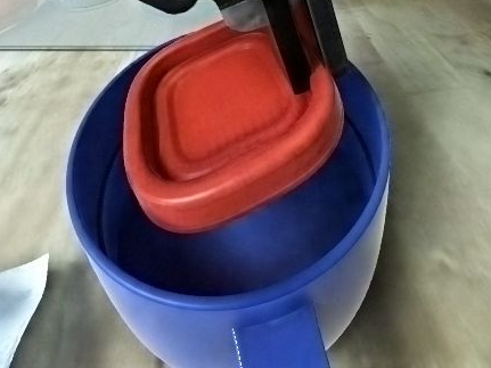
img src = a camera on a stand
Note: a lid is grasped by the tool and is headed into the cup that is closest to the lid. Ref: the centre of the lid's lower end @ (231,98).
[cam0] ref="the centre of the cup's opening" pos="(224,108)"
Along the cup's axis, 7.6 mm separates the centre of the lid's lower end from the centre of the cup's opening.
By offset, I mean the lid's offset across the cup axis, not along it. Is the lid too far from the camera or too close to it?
Too close to the camera, by 4.2 mm.
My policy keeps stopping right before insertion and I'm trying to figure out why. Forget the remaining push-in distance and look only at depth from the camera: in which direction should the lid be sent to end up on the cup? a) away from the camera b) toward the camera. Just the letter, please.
a
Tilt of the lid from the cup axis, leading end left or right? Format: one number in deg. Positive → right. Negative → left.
12
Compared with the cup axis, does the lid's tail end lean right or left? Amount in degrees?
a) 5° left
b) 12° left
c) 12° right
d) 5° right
b
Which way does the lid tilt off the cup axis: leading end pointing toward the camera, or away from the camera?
Away
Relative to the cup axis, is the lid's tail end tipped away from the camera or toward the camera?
Toward
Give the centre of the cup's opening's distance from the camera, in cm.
14.0 cm
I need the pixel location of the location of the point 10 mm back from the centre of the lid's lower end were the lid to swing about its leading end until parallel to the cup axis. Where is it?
(227,74)
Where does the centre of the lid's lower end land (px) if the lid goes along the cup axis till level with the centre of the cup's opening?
(234,116)
